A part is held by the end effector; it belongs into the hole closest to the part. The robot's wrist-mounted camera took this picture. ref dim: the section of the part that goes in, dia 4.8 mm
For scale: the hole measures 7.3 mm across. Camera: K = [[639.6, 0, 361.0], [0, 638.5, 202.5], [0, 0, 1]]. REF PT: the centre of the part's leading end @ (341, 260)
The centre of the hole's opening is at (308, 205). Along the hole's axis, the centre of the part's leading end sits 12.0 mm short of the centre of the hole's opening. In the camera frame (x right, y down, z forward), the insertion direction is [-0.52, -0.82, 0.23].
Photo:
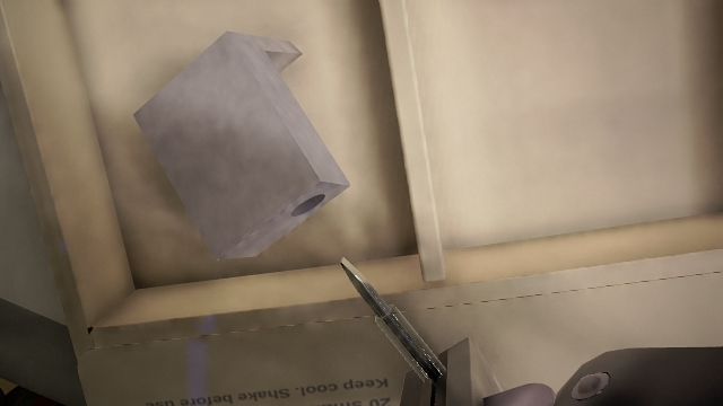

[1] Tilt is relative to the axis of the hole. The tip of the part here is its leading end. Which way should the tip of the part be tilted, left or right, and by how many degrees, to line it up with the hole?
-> Right, 7.0 degrees

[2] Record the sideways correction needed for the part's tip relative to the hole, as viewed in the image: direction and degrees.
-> Right, 7.0°

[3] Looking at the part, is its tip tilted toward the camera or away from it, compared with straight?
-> toward

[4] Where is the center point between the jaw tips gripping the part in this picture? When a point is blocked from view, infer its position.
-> (466, 393)

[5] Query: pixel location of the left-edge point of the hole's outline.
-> (291, 215)

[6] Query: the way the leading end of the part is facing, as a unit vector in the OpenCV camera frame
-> [-0.60, -0.77, -0.22]

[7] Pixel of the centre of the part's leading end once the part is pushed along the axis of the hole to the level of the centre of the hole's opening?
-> (308, 205)

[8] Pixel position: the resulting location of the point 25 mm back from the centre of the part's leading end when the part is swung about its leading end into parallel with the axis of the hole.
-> (417, 382)
